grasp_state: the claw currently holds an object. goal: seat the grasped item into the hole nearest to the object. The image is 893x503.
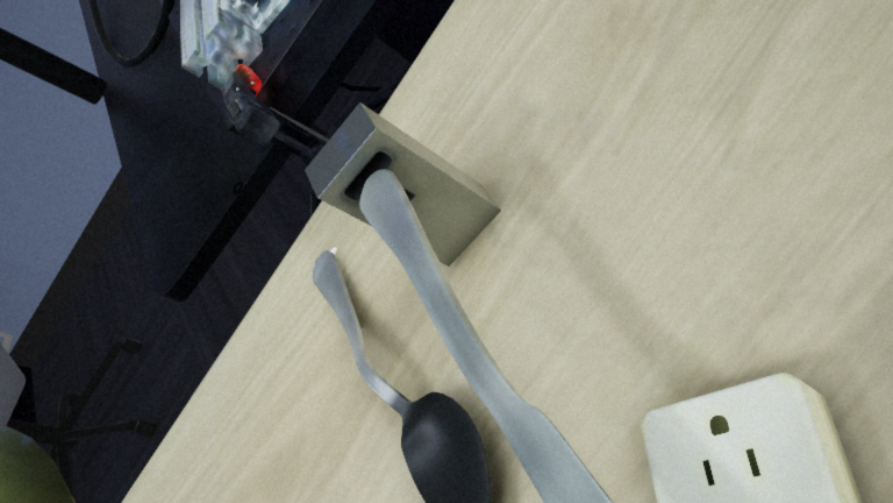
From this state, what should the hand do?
Swing the object's rear end 3 degrees to the near side, pivoting on its leading end. Roll it 7 degrees clockwise, as seen from its rear end. Then guide it straight in.
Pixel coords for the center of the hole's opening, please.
(368, 176)
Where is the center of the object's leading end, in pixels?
(370, 179)
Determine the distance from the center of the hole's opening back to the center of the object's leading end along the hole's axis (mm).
3.2 mm
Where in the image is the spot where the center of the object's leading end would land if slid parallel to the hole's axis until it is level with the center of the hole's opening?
(367, 175)
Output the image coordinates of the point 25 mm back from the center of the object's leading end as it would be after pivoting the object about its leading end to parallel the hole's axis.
(390, 215)
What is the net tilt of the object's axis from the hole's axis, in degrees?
3 degrees
